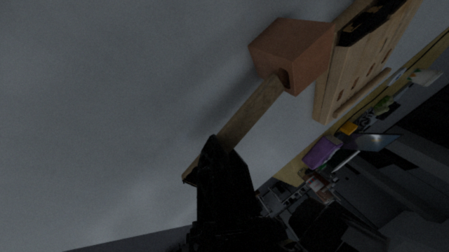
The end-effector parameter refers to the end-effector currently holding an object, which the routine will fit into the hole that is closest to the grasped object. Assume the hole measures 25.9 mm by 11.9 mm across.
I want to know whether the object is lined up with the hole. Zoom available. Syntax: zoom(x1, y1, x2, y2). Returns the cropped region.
zoom(210, 30, 320, 140)
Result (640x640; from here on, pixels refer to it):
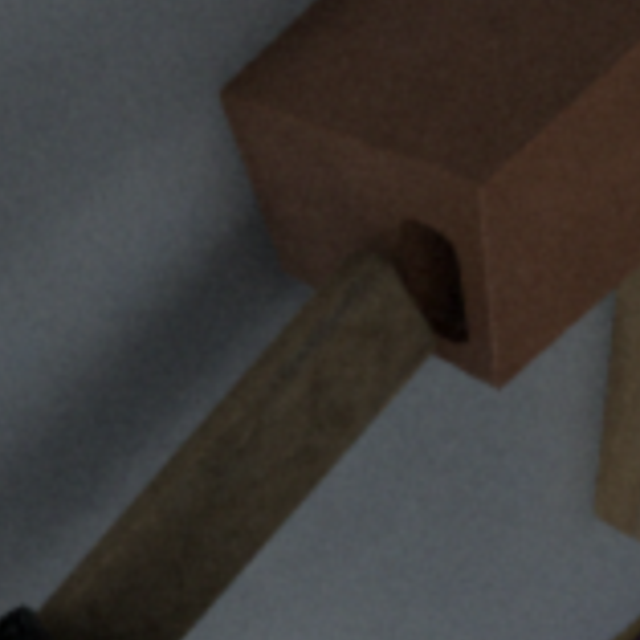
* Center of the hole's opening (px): (434, 285)
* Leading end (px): (395, 299)
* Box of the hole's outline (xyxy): [399, 220, 467, 344]
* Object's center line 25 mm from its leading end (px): (303, 405)
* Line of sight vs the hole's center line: 64 deg
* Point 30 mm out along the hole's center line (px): (295, 410)
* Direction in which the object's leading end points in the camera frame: [0.66, -0.75, -0.02]
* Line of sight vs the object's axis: 64 deg
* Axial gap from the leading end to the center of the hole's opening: 1 mm
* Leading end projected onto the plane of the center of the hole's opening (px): (401, 294)
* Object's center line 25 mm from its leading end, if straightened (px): (289, 394)
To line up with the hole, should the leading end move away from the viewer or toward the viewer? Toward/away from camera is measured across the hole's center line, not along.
Toward
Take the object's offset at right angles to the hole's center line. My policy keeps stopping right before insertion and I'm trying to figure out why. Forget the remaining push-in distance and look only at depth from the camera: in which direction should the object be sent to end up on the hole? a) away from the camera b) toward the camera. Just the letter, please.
b
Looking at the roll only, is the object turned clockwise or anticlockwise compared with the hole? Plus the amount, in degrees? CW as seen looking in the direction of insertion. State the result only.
20 deg anticlockwise
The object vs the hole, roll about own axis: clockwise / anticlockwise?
Anticlockwise
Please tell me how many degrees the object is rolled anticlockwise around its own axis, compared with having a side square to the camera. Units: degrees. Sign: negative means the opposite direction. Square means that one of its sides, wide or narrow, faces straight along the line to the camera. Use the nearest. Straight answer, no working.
-35
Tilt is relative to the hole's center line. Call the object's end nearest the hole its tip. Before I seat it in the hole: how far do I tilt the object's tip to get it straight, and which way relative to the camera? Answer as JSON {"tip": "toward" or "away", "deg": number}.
{"tip": "toward", "deg": 2}
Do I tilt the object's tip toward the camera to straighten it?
Yes.
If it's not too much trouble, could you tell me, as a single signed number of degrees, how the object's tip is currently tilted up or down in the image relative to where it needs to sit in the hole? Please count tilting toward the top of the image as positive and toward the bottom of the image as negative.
+7°
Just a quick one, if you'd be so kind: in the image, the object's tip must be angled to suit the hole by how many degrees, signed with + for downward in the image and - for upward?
+7°
